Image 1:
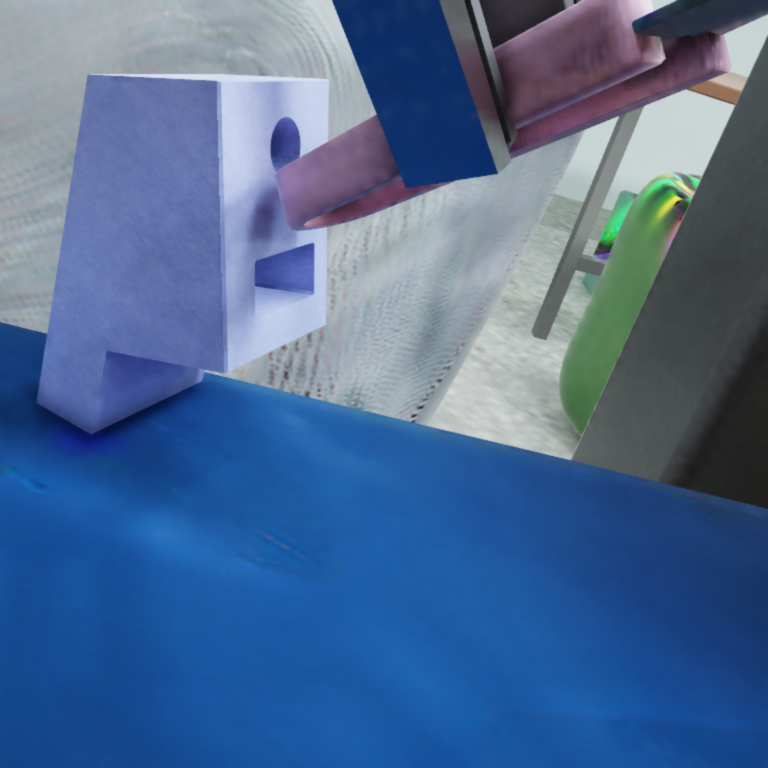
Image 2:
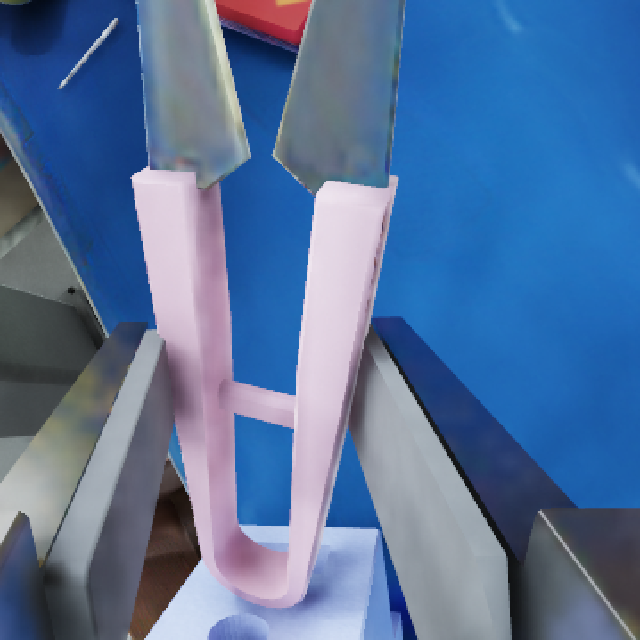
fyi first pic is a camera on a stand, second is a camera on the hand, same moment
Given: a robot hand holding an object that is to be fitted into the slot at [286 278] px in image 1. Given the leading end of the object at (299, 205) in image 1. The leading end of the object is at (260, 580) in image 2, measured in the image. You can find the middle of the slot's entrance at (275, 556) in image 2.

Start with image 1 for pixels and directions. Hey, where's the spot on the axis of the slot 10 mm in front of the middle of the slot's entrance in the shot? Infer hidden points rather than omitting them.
(332, 285)

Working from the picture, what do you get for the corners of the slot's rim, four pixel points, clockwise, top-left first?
(254, 261), (314, 241), (314, 294), (255, 319)

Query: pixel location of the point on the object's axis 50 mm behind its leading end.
(515, 105)

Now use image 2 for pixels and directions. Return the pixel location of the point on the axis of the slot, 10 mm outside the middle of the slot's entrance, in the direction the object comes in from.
(269, 511)

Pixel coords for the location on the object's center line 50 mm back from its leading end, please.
(261, 369)

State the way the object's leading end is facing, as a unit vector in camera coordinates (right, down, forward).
[0.03, 0.83, 0.56]

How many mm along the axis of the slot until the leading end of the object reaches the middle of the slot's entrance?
3.7 mm

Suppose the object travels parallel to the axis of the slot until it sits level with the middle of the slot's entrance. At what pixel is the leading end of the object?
(263, 598)

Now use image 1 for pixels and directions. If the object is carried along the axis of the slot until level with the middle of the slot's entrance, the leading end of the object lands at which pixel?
(281, 203)

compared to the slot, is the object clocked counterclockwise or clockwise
clockwise

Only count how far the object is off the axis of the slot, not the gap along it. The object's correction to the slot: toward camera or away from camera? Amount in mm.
Away from camera, 4.7 mm.

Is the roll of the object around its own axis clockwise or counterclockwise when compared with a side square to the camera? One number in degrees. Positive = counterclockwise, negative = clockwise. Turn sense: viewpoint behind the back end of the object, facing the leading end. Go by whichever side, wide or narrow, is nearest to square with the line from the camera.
-14

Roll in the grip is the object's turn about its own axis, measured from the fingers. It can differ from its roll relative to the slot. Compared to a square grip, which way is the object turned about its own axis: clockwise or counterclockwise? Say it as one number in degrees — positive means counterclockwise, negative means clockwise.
-22

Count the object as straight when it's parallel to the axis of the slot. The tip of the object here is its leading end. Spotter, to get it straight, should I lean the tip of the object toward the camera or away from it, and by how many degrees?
Toward the camera, 21°

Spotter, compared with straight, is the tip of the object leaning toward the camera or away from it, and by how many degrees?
Away from the camera, 21°

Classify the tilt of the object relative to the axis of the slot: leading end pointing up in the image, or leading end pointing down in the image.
down

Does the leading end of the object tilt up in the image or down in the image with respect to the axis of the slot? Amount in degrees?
down, 20°

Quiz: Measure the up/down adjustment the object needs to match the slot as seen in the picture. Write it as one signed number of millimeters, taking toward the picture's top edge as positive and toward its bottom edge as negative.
-13.9 mm

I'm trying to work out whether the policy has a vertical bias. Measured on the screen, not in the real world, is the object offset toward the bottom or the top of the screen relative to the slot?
Top
